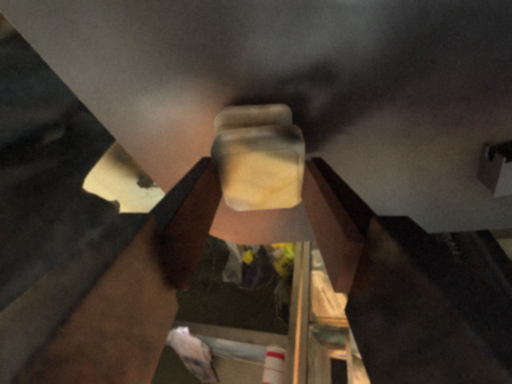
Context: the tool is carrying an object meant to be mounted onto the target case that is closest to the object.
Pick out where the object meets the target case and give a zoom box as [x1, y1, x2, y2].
[210, 70, 360, 220]
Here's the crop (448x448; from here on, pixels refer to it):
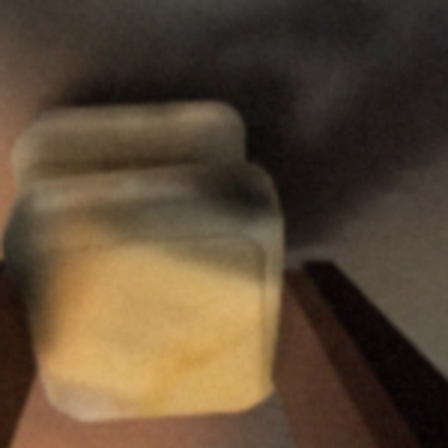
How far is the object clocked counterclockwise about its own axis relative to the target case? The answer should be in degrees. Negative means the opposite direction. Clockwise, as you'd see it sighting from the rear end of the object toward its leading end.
1
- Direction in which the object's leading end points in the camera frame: [0.02, -0.68, 0.73]
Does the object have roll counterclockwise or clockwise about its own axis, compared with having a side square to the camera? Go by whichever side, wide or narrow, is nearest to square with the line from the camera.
Counterclockwise
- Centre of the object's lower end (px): (151, 278)
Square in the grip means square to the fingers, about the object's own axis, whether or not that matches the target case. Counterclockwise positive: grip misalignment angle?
+7°
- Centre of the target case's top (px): (126, 249)
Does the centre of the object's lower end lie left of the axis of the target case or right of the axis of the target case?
Right
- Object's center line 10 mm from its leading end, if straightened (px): (137, 323)
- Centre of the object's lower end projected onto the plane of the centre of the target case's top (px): (160, 249)
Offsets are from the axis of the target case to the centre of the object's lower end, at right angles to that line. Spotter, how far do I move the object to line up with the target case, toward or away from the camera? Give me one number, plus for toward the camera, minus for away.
-2.1 mm
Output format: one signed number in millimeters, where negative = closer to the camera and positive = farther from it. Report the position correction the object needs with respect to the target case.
2.1
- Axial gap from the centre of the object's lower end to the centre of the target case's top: 7.4 mm
